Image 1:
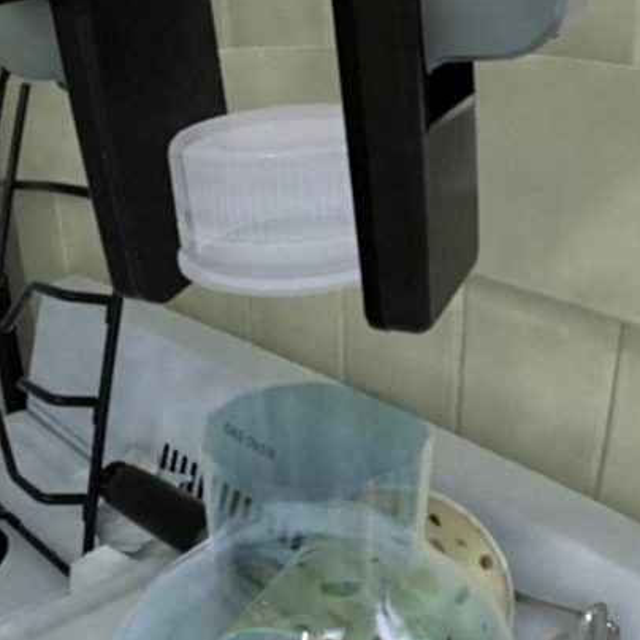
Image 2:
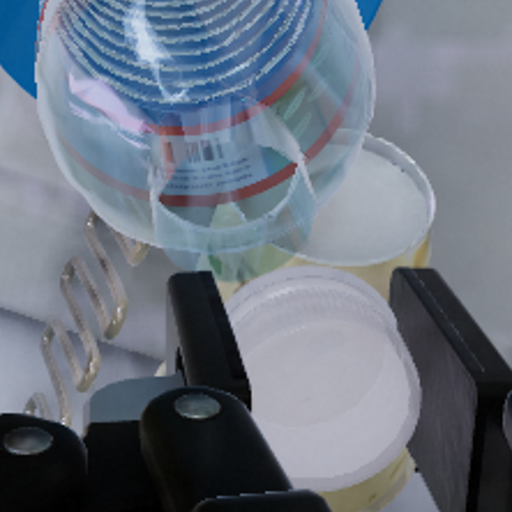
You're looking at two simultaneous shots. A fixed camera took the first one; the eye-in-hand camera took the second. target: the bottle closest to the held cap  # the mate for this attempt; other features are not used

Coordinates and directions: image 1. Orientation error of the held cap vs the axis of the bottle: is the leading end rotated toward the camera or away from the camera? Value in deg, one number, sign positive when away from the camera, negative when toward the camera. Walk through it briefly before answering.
If it were straight, the held cap would be seen about 76° from end-on
It's seen about 70° from end-on
Its rear end leans 76 - 70 = 6° toward the camera, so its leading end points away from the camera
=> 6
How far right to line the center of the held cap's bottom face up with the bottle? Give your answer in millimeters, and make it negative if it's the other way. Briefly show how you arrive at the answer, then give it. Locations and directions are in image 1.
Leading end at (300, 247), bottle at (314, 427)
Gap along the axis ≈ 15.1 mm
Pushed straight on, it lands at (303, 365)
Its miss has a component of 9.6 px left
Scale that way ≈ 8.73 px/mm
Offset = 9.6 / 8.73 = 1.1 mm
=> 1.1
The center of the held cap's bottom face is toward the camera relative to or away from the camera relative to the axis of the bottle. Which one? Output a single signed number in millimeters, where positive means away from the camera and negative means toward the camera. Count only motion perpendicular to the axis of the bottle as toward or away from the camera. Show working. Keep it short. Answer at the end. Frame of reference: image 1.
Image 1: leading end at (300, 247), bottle at (314, 427)
Image 2: leading end at (301, 354), bottle at (234, 214)
Let g be the gap along the axis, d the offset away from image 1's camera, and s the offset to the right in image 1
s ≈ -1.1 mm
In image 1 it looks 21.2 mm out along the axis: 0.89 g + 0.45 d = 21.2
In image 2 it looks 21.8 mm out along the axis: 0.51 g + 0.84 d + 0.17 s = 21.8
Solving: g = 15.3 mm, d = 16.9 mm
=> 16.9
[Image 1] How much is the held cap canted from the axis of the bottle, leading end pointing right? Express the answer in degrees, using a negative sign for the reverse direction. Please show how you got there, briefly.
Leading end at (300, 247)
10 mm back along its center line: (292, 166)
If it were straight, that would be at (297, 163)
The difference has a component of 5.1 px left
At about 8.94 px/mm, that's 5.1 / 8.94 = 0.6 mm
Its rear end leans asin(0.6 / 10) = 3° that way, so its leading end points right
=> 3
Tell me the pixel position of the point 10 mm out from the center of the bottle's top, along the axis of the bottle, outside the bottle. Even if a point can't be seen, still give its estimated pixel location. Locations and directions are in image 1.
(313, 338)
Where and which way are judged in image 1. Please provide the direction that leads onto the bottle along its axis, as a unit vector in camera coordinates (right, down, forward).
[0.04, 0.83, 0.56]
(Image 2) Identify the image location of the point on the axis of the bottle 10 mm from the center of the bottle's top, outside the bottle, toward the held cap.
(243, 249)
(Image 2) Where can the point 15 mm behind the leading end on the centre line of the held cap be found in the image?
(323, 410)
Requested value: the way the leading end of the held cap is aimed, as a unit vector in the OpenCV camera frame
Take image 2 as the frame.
[-0.03, -0.33, 0.94]
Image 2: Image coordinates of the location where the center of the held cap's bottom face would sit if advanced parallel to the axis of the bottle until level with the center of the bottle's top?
(284, 296)
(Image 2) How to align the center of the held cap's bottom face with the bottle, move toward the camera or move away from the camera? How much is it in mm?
Toward, 16.4 mm
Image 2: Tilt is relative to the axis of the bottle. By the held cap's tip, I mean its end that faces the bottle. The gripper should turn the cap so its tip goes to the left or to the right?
So the tip goes to the right.
